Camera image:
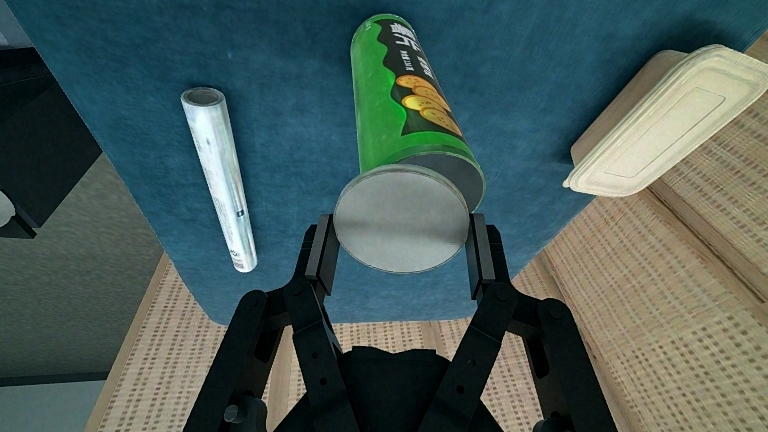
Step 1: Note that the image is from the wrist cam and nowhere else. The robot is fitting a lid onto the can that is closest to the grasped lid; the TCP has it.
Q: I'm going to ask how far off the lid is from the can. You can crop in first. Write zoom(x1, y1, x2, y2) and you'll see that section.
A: zoom(270, 80, 550, 360)
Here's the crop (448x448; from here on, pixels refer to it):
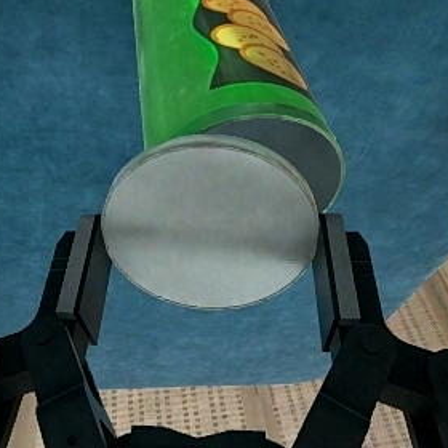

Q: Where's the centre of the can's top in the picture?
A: (246, 195)

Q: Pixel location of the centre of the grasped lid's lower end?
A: (209, 226)

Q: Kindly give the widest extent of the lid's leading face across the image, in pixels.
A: 212

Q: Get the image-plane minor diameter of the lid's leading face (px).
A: 162

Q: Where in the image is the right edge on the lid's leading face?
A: (316, 212)

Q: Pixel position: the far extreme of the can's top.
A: (255, 250)

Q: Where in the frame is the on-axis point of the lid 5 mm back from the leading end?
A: (208, 236)

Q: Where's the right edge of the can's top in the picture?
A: (346, 172)

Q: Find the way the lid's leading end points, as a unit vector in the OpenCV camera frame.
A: [0.08, -0.63, 0.77]

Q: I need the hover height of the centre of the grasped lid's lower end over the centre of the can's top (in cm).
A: 0.93

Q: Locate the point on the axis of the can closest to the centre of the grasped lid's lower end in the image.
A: (251, 215)

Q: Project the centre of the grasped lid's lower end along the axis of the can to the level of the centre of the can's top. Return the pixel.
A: (205, 205)

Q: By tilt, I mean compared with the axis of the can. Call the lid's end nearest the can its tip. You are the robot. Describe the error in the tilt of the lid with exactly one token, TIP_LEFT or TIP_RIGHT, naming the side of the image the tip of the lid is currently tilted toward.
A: TIP_RIGHT

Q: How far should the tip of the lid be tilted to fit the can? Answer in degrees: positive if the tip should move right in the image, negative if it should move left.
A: -8°

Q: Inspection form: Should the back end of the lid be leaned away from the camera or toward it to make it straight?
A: The back end should be leaned 13° away from the camera.

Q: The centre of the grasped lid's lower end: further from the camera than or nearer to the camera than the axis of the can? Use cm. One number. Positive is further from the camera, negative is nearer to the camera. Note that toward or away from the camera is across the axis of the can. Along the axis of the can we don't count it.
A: 0.06
